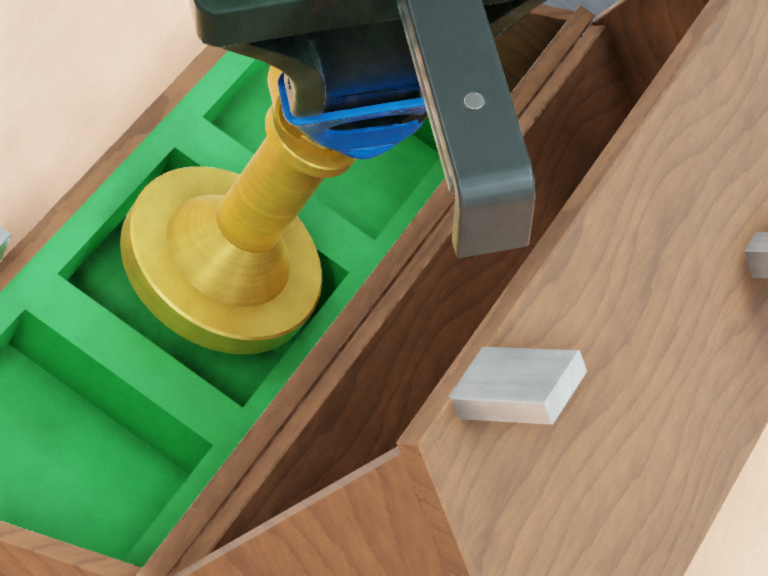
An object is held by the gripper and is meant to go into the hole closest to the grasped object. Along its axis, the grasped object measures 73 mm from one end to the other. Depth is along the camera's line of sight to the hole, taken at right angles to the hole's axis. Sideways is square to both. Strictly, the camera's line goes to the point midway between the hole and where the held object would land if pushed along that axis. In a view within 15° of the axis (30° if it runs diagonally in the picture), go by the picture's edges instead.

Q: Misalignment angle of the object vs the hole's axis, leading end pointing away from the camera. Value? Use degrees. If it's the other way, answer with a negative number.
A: -2.3
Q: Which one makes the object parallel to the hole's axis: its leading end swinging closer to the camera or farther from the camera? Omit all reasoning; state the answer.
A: farther
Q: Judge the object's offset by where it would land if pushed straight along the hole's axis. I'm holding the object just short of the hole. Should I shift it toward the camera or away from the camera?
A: I should shift it toward the camera.
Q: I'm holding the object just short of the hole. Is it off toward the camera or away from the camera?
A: It's off away from the camera.
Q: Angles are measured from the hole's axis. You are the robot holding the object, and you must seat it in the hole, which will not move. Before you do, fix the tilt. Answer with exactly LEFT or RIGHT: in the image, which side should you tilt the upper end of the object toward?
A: LEFT
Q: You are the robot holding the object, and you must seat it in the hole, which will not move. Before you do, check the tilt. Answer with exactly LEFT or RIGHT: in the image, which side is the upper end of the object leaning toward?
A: RIGHT
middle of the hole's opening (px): (207, 273)
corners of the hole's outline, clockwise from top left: (174, 145), (350, 272), (243, 409), (55, 273)
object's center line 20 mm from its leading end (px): (258, 208)
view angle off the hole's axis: 39.9°
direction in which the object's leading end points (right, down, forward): [-0.45, 0.54, 0.71]
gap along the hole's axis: 2.0 mm
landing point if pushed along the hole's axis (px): (213, 273)
